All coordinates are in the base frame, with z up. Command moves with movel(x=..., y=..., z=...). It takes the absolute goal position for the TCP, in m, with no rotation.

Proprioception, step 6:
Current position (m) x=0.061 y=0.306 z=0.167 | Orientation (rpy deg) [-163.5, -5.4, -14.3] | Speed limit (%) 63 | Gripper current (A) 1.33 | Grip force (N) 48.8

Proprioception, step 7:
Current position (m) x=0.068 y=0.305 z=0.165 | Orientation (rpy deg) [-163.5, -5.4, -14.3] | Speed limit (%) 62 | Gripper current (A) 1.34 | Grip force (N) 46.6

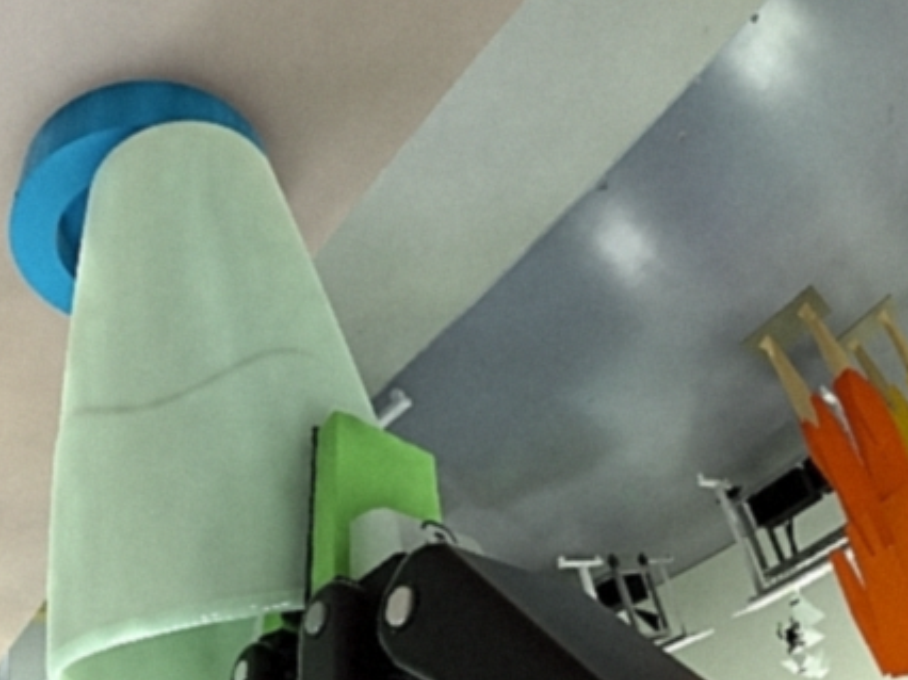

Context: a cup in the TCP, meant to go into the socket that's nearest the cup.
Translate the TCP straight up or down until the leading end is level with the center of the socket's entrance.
movel(x=0.068, y=0.305, z=0.162)

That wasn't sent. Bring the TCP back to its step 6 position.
movel(x=0.061, y=0.306, z=0.167)
